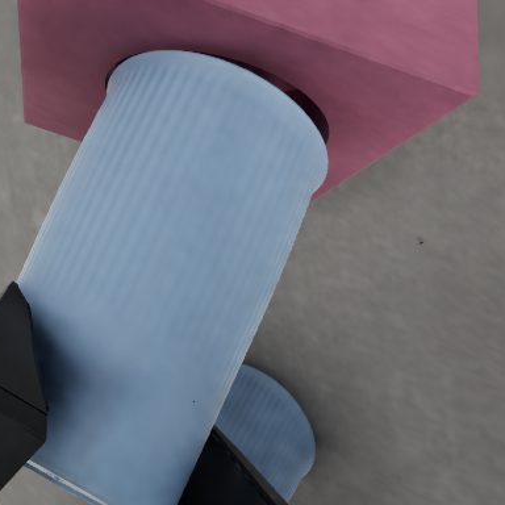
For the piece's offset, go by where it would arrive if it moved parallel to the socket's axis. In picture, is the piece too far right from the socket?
Yes
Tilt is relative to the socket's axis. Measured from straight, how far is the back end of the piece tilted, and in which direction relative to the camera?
8°, toward the camera
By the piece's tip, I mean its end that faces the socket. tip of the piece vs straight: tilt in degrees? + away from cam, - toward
+8°
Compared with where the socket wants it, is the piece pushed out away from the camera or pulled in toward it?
Pulled in
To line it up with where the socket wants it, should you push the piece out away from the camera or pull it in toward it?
Push out
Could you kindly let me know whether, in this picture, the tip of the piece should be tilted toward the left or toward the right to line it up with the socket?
The tip should be tilted toward the left.
